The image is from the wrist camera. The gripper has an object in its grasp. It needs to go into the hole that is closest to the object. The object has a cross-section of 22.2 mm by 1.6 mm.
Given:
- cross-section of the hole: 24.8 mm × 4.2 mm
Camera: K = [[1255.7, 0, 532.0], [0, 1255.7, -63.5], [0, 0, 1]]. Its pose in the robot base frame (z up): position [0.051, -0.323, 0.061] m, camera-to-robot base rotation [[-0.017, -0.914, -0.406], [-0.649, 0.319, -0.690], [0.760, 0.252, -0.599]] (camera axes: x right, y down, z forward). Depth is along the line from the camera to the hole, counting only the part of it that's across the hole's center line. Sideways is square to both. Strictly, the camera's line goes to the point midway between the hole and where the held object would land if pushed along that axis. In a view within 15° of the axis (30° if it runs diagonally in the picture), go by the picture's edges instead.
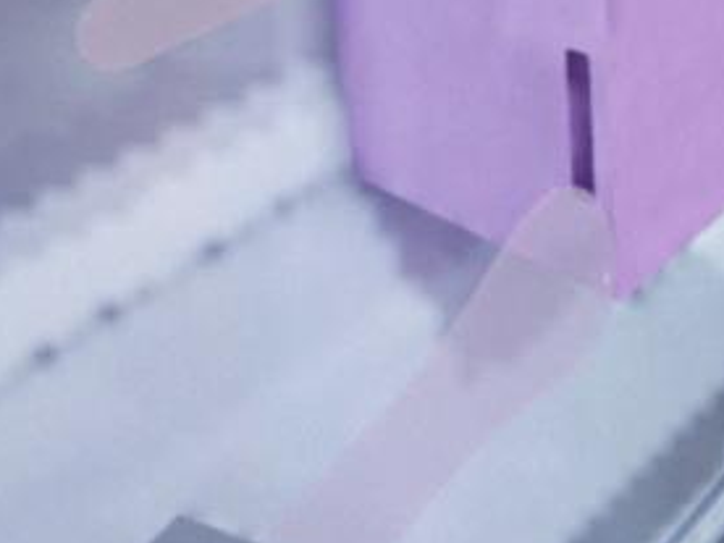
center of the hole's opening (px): (580, 128)
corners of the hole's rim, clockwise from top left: (565, 47), (588, 55), (595, 205), (573, 196)
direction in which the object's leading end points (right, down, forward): [0.43, -0.23, 0.87]
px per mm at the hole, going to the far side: 4.6

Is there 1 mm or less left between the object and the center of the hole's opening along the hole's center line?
yes
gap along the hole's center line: 0.5 mm
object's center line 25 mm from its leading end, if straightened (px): (492, 318)
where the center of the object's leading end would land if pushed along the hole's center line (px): (609, 226)

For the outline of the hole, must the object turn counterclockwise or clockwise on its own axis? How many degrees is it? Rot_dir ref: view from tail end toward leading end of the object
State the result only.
18.6° clockwise

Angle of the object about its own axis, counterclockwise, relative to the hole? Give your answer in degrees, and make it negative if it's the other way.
18.6

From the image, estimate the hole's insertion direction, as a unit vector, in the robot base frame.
[0.00, -1.00, 0.00]

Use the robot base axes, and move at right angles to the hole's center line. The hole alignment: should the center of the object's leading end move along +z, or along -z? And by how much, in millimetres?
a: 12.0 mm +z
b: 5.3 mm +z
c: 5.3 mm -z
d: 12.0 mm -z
c

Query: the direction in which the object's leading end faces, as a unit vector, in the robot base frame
[-0.15, -0.96, -0.25]

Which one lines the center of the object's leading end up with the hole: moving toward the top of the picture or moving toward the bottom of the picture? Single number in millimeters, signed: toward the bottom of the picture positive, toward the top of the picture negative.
-13.7

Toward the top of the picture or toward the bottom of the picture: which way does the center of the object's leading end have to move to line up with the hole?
up

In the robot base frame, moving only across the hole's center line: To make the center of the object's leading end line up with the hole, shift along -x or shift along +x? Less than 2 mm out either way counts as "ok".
+x

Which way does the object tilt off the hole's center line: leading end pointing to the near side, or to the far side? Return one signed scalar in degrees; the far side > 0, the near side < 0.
16.5
